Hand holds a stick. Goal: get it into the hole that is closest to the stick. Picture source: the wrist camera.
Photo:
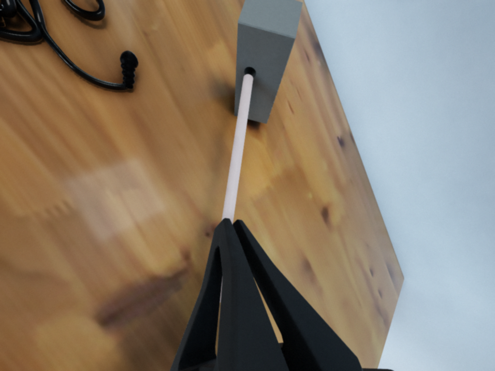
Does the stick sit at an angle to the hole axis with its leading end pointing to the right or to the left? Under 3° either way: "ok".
Left

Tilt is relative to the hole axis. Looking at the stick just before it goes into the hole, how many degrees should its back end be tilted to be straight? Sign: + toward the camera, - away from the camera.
+5°

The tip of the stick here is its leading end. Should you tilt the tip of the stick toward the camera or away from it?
away

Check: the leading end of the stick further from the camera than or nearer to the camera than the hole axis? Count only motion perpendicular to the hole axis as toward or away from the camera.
Further

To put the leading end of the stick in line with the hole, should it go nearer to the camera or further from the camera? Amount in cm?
Nearer, 0.23 cm
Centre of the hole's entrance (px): [250, 72]
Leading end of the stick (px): [248, 77]
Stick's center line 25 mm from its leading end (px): [243, 108]
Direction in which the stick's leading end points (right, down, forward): [0.13, -0.98, 0.18]
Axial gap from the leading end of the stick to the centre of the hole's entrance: 0.23 cm
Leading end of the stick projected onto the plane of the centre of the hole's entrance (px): [249, 75]
